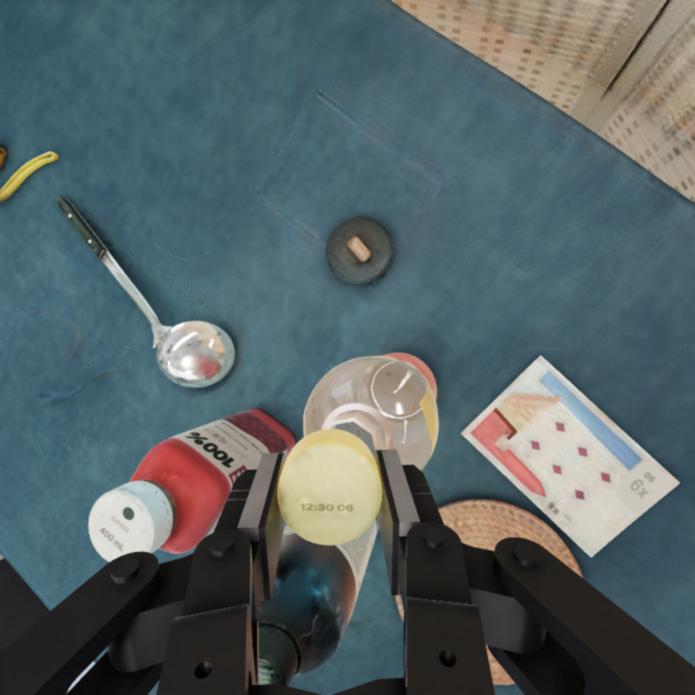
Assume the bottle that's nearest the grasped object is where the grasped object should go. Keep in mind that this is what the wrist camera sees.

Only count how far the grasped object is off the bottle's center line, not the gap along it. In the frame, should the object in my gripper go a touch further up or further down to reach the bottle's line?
up

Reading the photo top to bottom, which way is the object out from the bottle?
Toward the bottom

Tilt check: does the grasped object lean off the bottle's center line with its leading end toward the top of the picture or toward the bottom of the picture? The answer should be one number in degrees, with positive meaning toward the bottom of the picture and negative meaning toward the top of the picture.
-1.2

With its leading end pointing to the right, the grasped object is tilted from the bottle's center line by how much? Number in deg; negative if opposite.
-14.0

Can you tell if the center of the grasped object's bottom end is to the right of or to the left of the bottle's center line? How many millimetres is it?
left, 0.5 mm

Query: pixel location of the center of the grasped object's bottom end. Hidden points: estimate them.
[330, 474]

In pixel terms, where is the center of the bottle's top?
[347, 449]

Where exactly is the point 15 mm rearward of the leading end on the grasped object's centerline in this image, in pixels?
[330, 492]

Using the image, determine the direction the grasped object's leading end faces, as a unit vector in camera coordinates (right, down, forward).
[-0.03, -0.03, 1.00]

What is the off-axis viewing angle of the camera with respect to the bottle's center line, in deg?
19.1°

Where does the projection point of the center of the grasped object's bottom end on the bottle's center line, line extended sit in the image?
[332, 468]

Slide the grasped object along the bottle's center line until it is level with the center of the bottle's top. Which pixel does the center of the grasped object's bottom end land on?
[346, 454]

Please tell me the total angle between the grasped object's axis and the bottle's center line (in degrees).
14.1°
